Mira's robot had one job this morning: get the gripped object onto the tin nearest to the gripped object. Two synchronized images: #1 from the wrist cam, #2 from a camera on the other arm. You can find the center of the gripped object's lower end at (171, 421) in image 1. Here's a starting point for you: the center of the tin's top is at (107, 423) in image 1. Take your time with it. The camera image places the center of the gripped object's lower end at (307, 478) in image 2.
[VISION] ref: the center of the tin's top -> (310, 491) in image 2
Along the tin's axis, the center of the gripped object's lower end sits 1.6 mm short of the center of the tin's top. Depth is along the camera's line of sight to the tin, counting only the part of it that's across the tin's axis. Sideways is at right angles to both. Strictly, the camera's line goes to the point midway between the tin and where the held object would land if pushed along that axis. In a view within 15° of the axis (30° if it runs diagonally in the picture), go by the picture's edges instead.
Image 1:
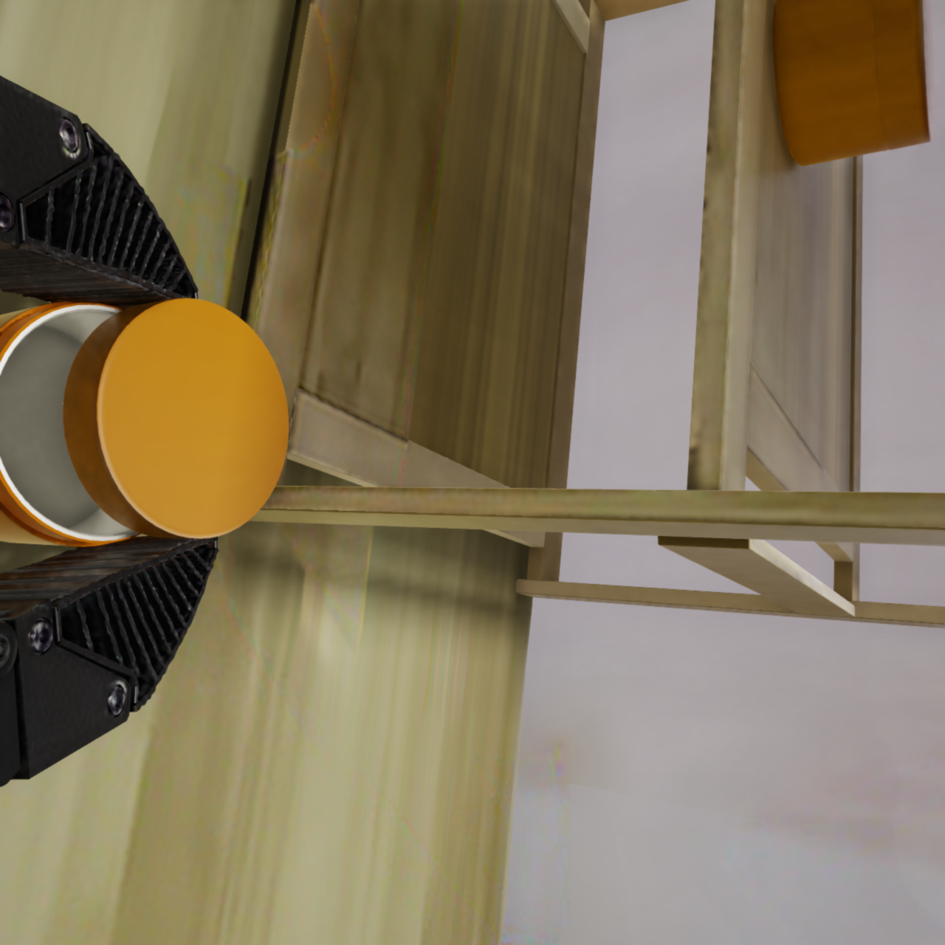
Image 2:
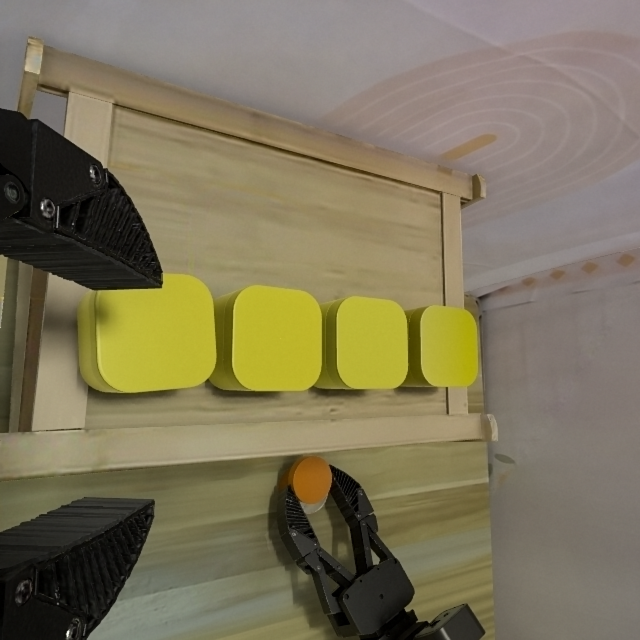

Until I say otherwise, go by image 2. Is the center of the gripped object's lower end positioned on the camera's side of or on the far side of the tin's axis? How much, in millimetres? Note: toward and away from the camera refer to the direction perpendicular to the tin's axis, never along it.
Camera's side, 8.6 mm
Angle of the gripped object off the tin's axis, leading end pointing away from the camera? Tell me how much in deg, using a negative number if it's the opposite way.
0
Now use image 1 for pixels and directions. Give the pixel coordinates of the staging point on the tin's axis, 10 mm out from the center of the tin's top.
(138, 420)
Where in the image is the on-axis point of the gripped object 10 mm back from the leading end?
(202, 419)
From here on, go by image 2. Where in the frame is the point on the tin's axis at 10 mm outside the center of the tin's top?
(315, 492)
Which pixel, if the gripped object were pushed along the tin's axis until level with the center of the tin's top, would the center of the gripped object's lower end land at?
(307, 478)
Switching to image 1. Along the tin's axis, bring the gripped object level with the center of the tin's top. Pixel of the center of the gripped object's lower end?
(166, 421)
